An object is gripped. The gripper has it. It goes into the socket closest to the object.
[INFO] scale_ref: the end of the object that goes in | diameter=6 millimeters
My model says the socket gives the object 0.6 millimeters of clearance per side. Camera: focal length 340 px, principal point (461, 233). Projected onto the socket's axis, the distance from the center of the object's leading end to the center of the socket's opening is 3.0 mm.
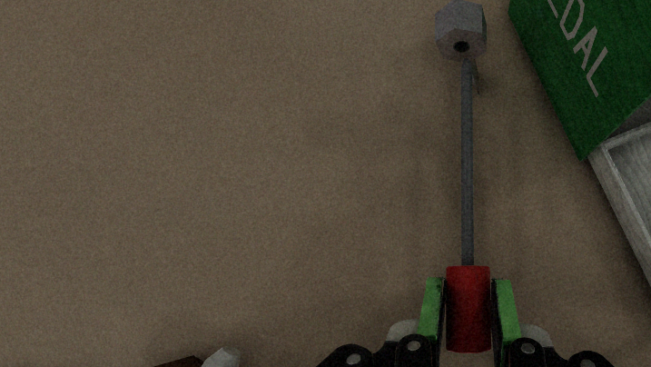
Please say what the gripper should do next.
Move the object 2.4 mm to the left and 5.3 mm toward the viewer. Then slide it straight in.
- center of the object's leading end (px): (466, 58)
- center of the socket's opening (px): (461, 46)
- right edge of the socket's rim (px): (468, 46)
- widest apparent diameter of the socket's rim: 14 px
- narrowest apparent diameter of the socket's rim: 10 px
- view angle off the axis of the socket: 53.3°
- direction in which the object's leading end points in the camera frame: [0.00, -0.99, 0.15]
